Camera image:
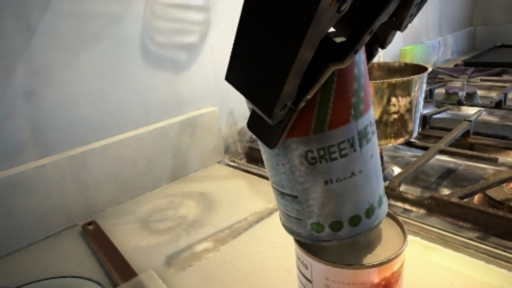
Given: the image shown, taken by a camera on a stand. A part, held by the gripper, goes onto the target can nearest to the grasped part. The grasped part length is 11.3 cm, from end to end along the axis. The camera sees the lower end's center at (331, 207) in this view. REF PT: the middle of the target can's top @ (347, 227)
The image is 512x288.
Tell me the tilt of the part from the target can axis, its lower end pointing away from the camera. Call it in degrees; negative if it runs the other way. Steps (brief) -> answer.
Lower end at (331, 207)
50 mm back along its center line: (318, 145)
If it were straight, that would be at (329, 141)
The difference has a component of 2.9 px closer to the camera
At about 0.56 px/mm, that's 2.9 / 0.56 = 5.2 mm
Its upper end leans asin(5.2 / 50) = 6° that way, so its lower end points farther from the camera
Answer: 6

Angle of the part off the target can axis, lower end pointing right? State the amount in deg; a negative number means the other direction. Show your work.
Lower end at (331, 207)
50 mm back along its center line: (318, 145)
If it were straight, that would be at (329, 141)
The difference has a component of 11.3 px left
At about 1.57 px/mm, that's 11.3 / 1.57 = 7.2 mm
Its upper end leans asin(7.2 / 50) = 8° that way, so its lower end points right
Answer: 8

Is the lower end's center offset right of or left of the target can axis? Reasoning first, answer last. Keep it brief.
Lower end at (331, 207), target can at (347, 227)
Gap along the axis ≈ 8.1 mm
Pushed straight on, it lands at (332, 217)
Its miss has a component of 15.2 px left
Scale that way ≈ 1.48 px/mm
Offset = 15.2 / 1.48 = 10.3 mm
Answer: left

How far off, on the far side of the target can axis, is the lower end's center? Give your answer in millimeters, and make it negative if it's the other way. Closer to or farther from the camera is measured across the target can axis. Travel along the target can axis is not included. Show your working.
Lower end at (331, 207), target can at (347, 227)
Gap along the axis ≈ 8.1 mm
Pushed straight on, it lands at (332, 217)
Its miss has a component of 9.9 px farther from the camera
Scale that way ≈ 0.82 px/mm
Offset = 9.9 / 0.82 = 12.1 mm
Answer: 12.1

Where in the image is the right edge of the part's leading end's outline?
(387, 202)

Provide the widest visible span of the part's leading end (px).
108

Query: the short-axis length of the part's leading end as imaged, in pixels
66

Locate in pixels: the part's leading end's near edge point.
(332, 245)

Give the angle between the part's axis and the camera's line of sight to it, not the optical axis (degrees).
53

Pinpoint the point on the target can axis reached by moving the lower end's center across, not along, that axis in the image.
(347, 217)

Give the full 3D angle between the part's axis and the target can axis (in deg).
10
